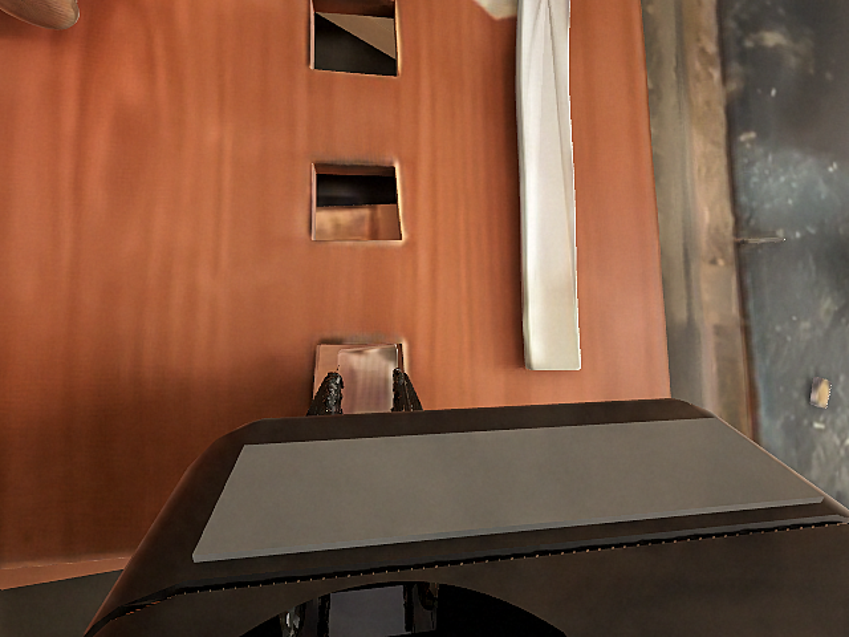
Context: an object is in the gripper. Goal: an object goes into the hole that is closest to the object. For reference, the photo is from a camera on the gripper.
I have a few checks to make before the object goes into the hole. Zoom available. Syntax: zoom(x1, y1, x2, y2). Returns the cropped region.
zoom(270, 270, 460, 460)
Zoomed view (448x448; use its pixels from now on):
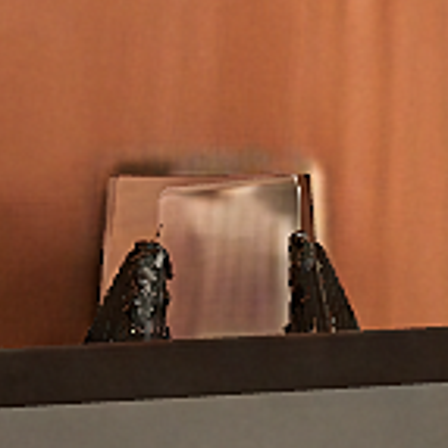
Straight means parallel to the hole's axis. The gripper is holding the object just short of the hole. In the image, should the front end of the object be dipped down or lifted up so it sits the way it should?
down
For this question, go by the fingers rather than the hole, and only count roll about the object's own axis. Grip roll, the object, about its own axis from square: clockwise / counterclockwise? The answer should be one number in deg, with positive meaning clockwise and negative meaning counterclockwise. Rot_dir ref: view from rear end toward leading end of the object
-1
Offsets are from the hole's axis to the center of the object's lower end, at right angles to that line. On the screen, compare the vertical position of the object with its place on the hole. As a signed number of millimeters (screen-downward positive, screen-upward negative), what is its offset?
+1.9 mm
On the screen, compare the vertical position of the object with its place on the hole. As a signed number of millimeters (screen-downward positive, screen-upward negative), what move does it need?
-1.9 mm
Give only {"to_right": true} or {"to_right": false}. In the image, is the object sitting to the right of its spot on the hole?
{"to_right": true}
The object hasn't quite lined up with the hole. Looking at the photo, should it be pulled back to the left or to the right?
It should be pulled back to the left.
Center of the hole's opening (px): (209, 266)
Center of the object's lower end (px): (228, 280)
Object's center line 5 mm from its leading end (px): (227, 289)
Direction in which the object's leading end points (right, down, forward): [-0.13, -0.11, 0.99]
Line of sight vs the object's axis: 17°
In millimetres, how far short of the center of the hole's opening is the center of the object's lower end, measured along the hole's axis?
Unclear when looking along the axis: about 0 to 13 mm. A look from the side would help.
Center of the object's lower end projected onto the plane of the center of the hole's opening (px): (228, 277)
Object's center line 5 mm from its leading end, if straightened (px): (228, 283)
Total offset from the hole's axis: 3.7 mm
